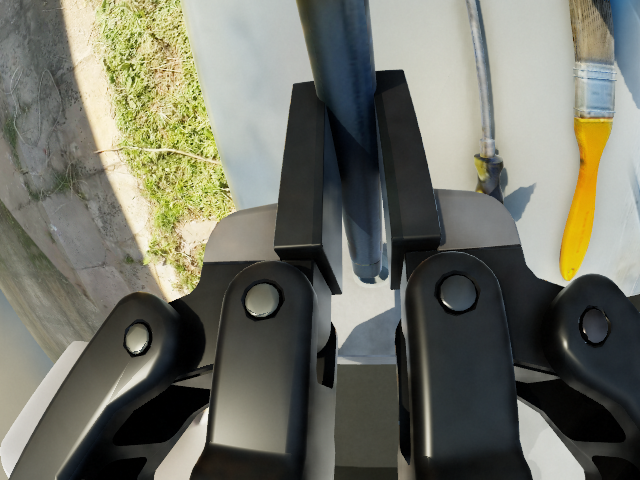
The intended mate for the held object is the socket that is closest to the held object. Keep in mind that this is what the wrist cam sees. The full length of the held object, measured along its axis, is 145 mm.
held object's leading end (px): (367, 266)
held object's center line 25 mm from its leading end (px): (363, 228)
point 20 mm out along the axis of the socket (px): (367, 245)
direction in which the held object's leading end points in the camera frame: [0.17, 0.51, 0.84]
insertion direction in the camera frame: [0.23, 0.45, 0.87]
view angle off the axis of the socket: 22°
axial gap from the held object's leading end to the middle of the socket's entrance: 3 mm
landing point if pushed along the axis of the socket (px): (368, 269)

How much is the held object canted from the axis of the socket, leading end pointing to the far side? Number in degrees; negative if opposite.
-4

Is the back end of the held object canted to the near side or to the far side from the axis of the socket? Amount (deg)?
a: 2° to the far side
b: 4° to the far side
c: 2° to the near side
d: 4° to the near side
b

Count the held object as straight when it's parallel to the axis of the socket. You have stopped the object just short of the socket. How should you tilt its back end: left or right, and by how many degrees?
Left, 4°

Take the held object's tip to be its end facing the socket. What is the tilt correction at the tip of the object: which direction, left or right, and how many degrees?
Right, 4°

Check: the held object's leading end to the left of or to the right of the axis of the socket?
left

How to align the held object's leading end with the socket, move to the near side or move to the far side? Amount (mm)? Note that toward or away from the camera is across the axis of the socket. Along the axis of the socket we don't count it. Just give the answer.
0 mm
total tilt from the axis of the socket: 5°
